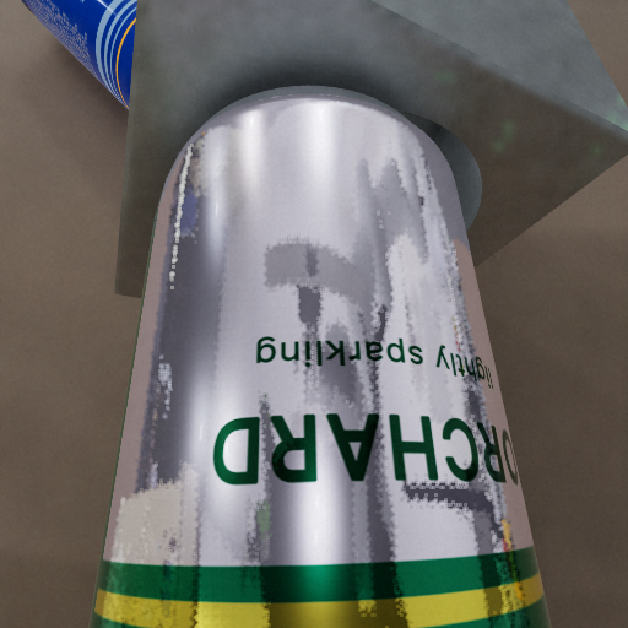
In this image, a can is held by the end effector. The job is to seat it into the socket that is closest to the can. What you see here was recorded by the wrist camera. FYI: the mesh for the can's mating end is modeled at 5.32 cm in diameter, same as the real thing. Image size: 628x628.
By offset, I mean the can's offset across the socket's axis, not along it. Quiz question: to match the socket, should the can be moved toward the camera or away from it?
Away from it
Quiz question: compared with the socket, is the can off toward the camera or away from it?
Toward it
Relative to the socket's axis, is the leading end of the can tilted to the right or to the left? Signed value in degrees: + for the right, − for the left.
0
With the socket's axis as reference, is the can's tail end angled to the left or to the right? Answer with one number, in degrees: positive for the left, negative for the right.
0
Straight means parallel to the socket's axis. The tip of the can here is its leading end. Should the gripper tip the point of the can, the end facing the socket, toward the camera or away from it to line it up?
Away from it
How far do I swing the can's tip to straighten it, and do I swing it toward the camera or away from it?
3°, away from the camera
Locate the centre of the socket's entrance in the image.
(347, 221)
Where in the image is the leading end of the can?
(307, 194)
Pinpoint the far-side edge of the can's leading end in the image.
(316, 260)
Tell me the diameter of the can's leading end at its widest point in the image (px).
256 px
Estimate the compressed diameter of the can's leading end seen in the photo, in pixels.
179 px
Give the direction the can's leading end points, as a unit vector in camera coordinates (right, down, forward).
[-0.03, -0.91, 0.42]
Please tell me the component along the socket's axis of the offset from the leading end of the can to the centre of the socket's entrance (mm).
4 mm
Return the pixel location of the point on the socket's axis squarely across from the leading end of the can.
(348, 234)
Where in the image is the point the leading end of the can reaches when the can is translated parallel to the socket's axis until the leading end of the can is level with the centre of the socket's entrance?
(307, 180)
